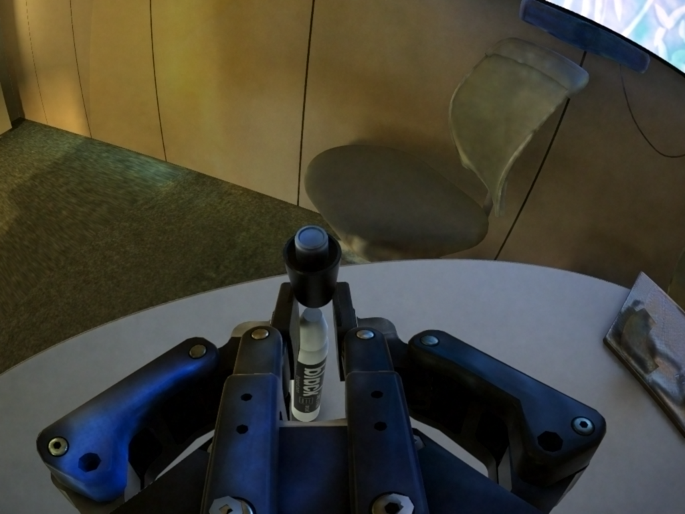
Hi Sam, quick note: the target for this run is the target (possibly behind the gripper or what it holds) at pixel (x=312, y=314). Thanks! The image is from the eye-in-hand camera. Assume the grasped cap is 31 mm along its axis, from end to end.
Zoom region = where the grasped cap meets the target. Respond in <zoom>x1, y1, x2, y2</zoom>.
<zoom>220, 200, 380, 360</zoom>
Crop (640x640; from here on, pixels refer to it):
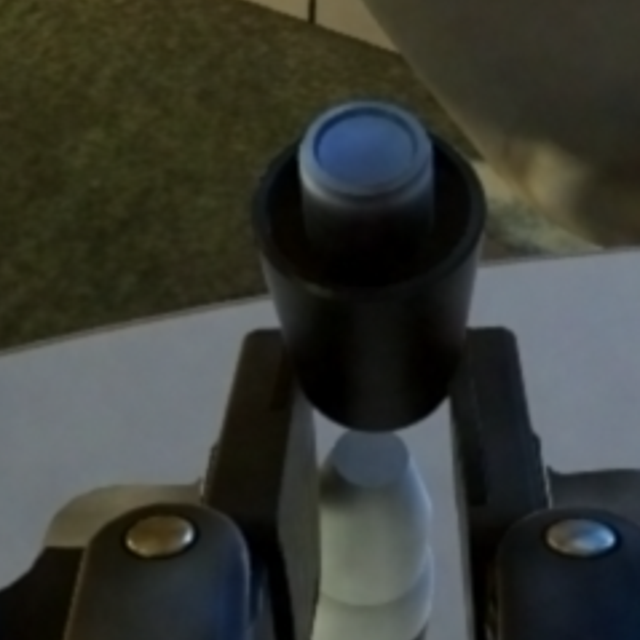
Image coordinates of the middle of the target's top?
(370,455)
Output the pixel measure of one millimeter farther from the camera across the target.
7.7
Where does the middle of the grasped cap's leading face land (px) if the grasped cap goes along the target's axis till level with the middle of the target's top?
(368,471)
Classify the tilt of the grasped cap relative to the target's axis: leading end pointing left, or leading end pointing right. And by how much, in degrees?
5° right
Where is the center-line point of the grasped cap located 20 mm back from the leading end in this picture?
(369,231)
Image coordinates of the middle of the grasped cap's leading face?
(377,364)
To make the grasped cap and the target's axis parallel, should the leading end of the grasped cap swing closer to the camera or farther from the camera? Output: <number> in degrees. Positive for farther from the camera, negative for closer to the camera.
-8
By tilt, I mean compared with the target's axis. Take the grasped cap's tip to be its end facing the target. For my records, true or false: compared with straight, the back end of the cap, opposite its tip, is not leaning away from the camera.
True
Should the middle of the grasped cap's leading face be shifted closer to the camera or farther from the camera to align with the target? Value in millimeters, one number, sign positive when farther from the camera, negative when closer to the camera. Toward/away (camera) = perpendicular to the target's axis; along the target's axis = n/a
2.0
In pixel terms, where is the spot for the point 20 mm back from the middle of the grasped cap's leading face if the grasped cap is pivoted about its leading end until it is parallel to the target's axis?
(391,209)
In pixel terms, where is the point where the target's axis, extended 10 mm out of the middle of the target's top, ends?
(375,395)
